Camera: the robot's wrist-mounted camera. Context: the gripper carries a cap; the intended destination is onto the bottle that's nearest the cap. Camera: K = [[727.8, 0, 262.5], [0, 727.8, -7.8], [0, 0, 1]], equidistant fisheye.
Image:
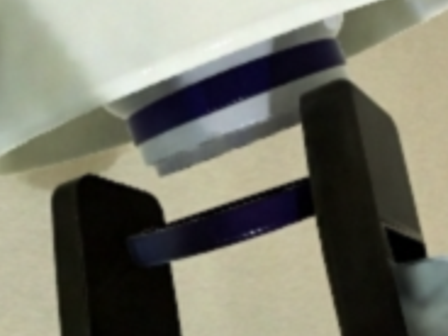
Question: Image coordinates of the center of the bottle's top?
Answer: [255, 141]
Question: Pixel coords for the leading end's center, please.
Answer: [246, 199]
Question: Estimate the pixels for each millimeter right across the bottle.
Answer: 5.9
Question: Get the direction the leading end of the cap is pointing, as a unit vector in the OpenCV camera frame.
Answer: [-0.32, -0.92, 0.23]
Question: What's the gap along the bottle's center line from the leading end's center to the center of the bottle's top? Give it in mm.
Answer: 7.9 mm
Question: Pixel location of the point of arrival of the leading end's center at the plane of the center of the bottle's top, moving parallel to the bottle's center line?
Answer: [227, 152]
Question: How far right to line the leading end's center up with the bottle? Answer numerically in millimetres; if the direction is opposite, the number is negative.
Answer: 5.0
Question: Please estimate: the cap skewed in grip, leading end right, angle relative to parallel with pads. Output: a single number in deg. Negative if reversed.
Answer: 0
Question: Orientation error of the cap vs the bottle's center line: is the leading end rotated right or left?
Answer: right
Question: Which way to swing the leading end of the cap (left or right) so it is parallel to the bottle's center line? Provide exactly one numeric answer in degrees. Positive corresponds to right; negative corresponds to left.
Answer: -3
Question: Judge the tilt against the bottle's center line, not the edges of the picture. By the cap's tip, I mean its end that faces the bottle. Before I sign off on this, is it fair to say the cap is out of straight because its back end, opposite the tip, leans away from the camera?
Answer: No
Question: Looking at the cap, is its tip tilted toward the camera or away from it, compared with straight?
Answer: away
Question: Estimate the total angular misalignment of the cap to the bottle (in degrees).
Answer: 4
